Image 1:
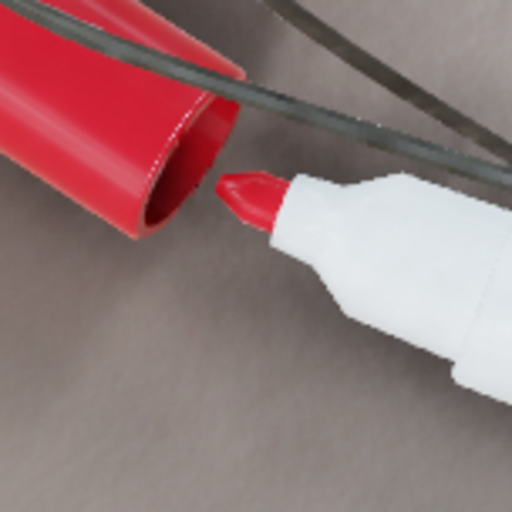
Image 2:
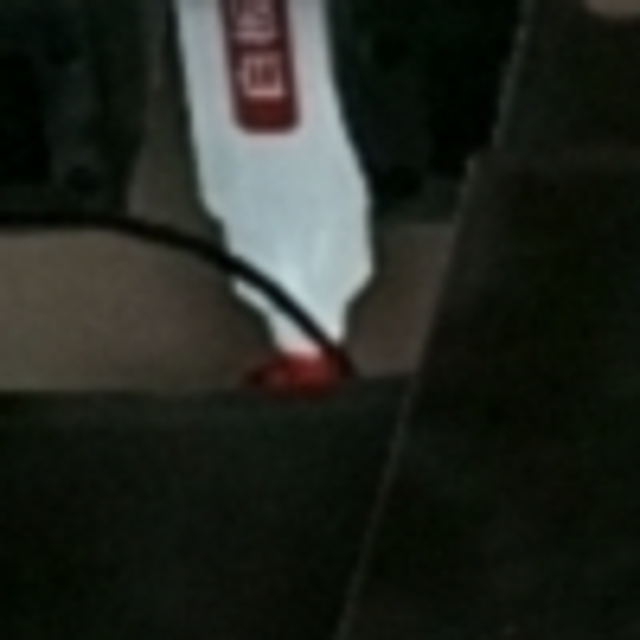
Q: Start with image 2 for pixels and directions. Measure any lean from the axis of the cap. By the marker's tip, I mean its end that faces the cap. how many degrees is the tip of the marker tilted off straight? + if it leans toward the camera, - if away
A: -2°
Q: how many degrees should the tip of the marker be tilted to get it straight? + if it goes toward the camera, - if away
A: +2°
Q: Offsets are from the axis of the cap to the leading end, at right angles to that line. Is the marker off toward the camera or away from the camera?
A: away from the camera
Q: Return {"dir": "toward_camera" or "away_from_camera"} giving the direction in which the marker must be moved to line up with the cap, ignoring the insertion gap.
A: {"dir": "toward_camera"}
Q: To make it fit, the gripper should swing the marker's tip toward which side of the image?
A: Left
